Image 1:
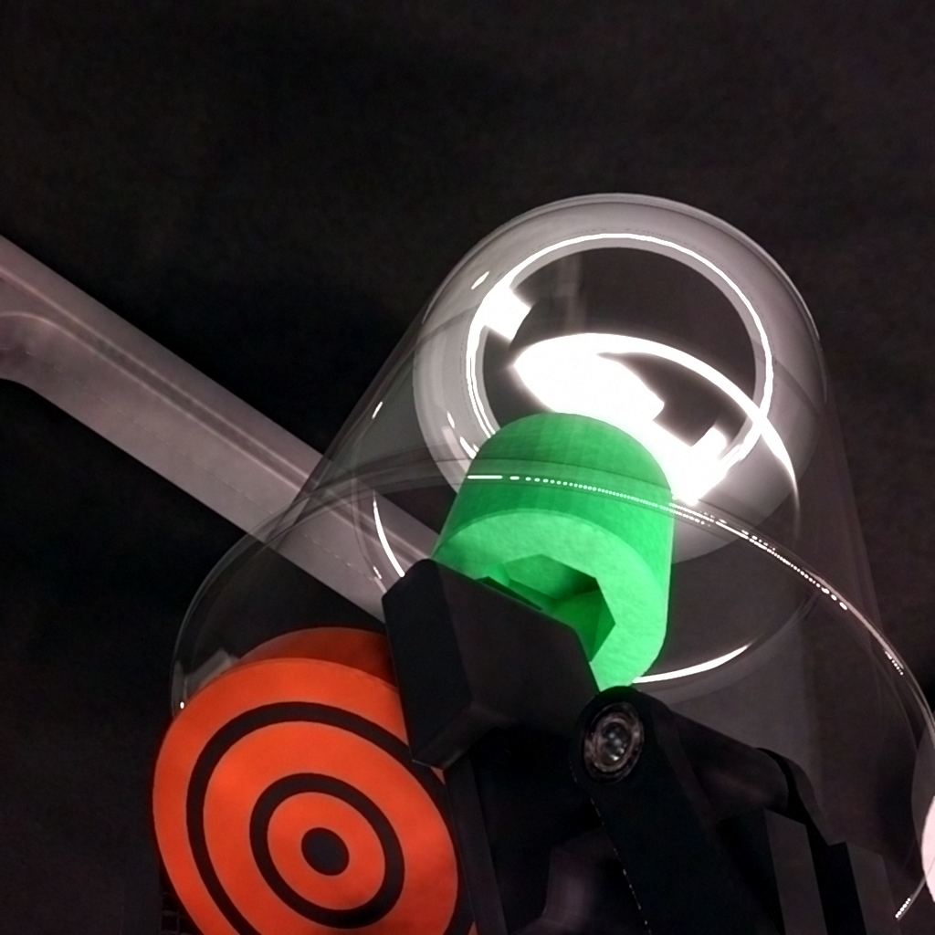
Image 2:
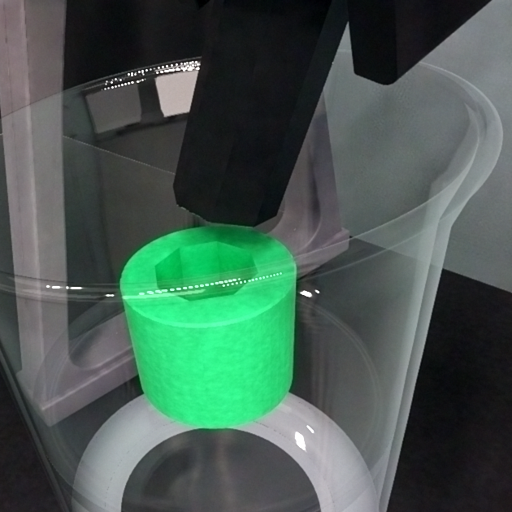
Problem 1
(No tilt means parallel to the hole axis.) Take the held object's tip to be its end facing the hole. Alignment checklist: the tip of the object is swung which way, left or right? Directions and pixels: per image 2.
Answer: left
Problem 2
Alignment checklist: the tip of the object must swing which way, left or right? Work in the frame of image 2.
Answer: right
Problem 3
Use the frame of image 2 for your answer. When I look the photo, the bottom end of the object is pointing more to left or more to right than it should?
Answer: left
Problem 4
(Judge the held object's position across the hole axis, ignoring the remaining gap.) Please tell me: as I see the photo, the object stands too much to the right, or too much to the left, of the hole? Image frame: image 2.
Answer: Too much to the right
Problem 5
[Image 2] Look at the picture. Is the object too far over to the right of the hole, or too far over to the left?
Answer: right
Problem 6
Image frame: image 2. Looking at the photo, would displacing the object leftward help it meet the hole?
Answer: Yes
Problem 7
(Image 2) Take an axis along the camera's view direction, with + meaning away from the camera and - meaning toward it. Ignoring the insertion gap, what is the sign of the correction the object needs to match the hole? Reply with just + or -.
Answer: -
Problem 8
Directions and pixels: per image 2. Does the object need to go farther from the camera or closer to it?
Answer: Closer to the camera, by 4.7 mm.
